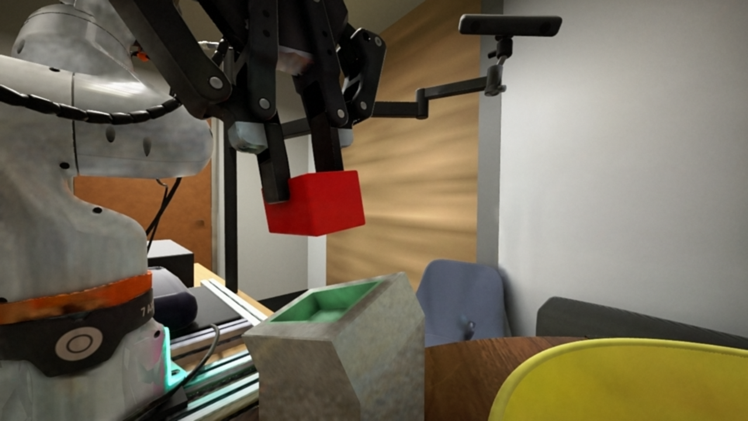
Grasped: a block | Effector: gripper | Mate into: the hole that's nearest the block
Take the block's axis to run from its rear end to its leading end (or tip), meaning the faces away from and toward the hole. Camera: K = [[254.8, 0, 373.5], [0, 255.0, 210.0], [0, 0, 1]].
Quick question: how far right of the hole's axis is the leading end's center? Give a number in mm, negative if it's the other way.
12.6

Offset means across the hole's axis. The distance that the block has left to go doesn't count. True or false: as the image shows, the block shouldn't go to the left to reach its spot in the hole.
False

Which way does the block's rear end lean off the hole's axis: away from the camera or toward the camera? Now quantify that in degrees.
toward, 8°

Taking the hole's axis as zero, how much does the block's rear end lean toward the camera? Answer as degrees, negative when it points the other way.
8
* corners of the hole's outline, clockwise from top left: [269, 322], [312, 292], [378, 281], [334, 319]
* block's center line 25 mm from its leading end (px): [306, 185]

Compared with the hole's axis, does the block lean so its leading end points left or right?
left

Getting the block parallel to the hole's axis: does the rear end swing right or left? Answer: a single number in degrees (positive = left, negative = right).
15
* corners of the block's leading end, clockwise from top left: [268, 233], [311, 224], [366, 224], [316, 237]

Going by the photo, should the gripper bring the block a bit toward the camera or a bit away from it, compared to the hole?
A bit toward the camera, 7.3 mm.

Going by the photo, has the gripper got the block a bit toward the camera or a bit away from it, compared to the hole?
A bit away from the camera, 7.3 mm.

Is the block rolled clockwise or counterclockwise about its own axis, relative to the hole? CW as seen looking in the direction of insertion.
clockwise
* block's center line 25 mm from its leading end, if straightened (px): [294, 189]
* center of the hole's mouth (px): [320, 302]
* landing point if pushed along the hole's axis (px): [340, 288]
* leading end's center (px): [313, 229]
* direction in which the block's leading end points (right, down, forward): [0.14, 0.99, 0.07]
